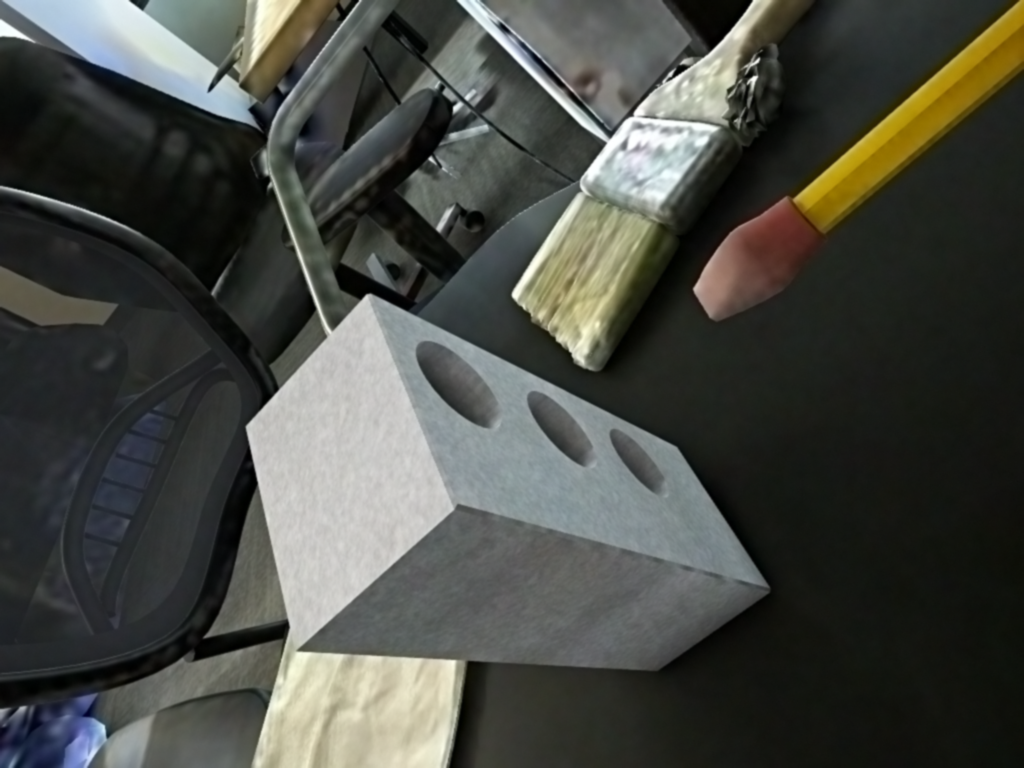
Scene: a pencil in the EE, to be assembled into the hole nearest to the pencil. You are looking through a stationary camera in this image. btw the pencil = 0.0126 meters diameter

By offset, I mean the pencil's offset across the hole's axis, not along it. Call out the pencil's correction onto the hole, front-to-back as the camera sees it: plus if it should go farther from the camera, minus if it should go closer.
-2.1 mm

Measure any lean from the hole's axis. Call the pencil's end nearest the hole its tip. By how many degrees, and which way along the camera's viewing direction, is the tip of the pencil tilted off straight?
9° away from the camera
